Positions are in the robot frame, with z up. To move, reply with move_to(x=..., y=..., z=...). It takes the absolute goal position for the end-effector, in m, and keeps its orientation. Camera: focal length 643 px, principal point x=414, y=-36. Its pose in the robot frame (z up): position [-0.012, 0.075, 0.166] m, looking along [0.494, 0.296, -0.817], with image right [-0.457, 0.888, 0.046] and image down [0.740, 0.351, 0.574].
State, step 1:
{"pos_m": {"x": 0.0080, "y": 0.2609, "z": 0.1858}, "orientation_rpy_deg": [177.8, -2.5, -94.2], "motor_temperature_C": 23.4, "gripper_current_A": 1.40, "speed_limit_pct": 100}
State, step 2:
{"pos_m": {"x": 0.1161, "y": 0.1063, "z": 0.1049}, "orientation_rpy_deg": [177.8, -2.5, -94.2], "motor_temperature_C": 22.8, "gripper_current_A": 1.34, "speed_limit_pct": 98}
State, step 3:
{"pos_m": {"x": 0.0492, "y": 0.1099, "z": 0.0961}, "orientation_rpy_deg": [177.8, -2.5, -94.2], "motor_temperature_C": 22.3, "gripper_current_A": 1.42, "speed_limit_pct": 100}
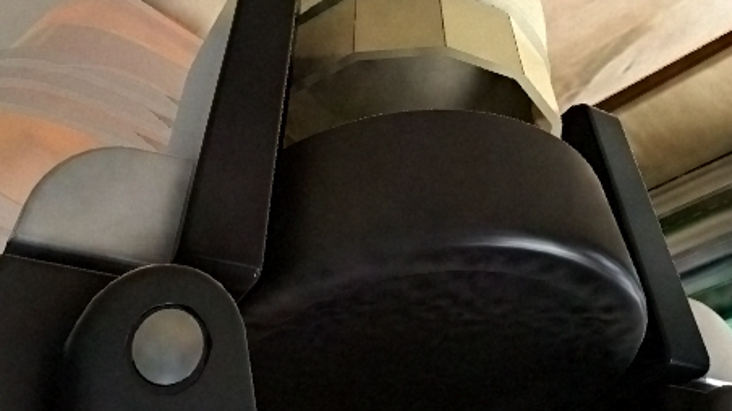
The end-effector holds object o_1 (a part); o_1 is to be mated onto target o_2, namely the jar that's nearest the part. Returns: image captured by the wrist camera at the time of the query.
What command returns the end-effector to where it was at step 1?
move_to(x=0.0080, y=0.2609, z=0.1858)
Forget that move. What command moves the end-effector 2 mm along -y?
move_to(x=0.0492, y=0.1079, z=0.0961)
